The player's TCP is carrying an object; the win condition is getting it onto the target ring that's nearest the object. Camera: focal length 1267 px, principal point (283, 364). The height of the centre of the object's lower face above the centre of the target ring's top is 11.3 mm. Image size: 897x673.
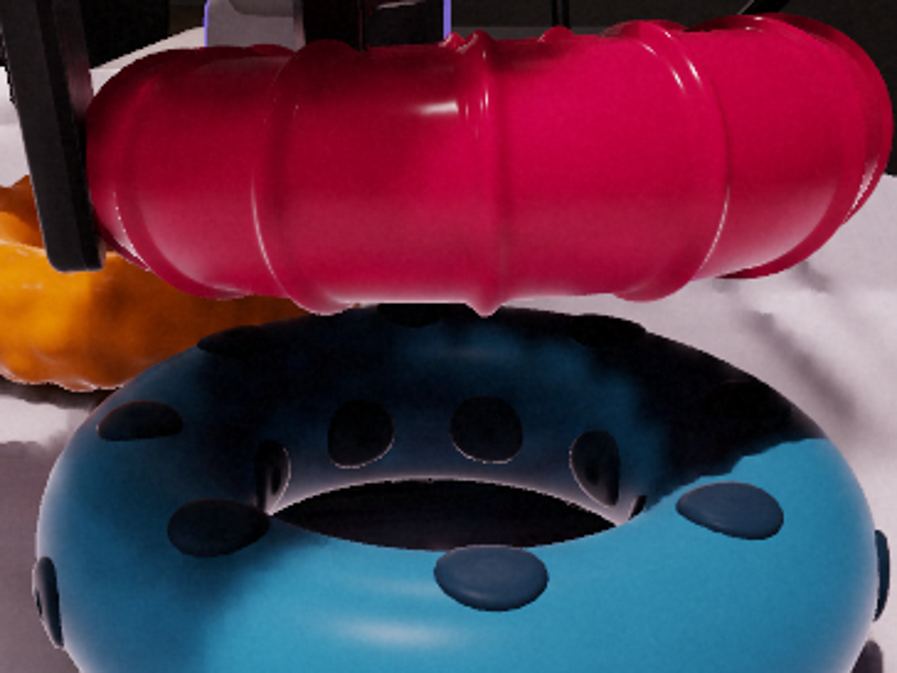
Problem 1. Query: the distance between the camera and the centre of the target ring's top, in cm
14.7 cm
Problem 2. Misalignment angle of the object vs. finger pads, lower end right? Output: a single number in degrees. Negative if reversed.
-2
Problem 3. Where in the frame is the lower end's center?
(468, 256)
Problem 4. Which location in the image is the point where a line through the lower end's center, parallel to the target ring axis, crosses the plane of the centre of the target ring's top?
(466, 340)
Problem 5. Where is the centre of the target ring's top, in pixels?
(444, 403)
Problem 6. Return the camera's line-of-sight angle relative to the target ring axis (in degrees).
66°
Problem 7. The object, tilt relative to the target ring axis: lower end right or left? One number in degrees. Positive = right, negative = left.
2
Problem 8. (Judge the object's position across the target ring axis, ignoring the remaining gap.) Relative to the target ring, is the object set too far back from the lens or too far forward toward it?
Too far back from the lens, 20.3 mm.
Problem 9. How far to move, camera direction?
20.3 mm toward the camera.
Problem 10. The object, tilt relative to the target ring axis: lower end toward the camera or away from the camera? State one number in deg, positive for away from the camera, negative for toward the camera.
-8
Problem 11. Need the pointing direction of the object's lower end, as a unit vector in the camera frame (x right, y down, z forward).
[0.06, 0.97, 0.24]
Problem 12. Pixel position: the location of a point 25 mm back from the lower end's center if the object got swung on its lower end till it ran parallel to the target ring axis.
(472, 53)
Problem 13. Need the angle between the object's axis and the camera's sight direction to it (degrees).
80°
